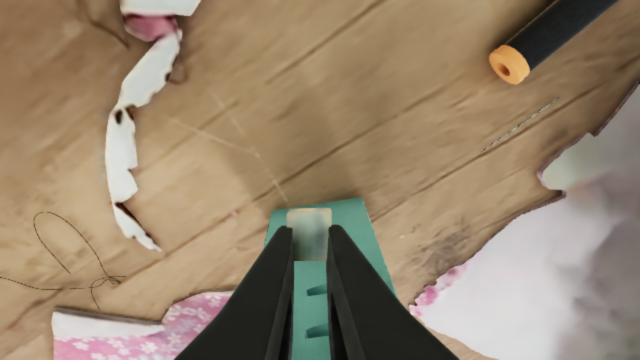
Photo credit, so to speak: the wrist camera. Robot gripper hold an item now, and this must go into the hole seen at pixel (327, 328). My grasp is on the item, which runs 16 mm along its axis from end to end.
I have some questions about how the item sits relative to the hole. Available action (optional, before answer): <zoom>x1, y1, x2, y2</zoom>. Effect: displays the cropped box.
<zoom>190, 140, 410, 360</zoom>
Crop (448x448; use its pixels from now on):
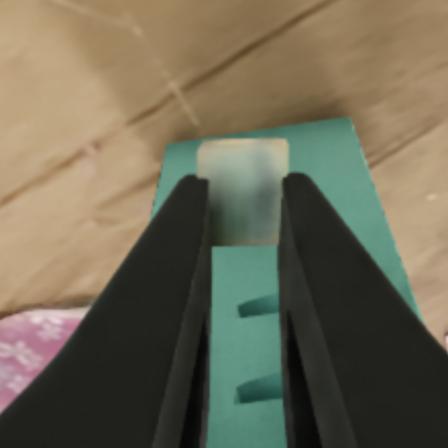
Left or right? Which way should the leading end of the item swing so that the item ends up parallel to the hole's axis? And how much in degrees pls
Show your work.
Leading end at [242, 242]
10 mm back along its center line: [242, 181]
If it were straight, that would be at [228, 172]
The difference has a component of 12.5 px right
At about 8.75 px/mm, that's 12.5 / 8.75 = 1.4 mm
Its rear end leans asin(1.4 / 10) = 8° that way, so its leading end points left
Answer: Right, 8°
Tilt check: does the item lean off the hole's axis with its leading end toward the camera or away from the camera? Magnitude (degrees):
Away, 12°
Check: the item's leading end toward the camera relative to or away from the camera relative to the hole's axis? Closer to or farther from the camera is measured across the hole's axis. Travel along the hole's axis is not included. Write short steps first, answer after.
Leading end at [242, 242], hole at [279, 384]
Gap along the axis ≈ 35.4 mm
Pushed straight in, it lands at [283, 441]
Its miss has a component of 55.7 px toward the camera
Scale that way ≈ 5.74 px/mm
Offset = 55.7 / 5.74 = 9.7 mm
Answer: Toward
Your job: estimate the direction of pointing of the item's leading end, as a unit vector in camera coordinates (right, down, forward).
[-0.02, 0.84, 0.55]
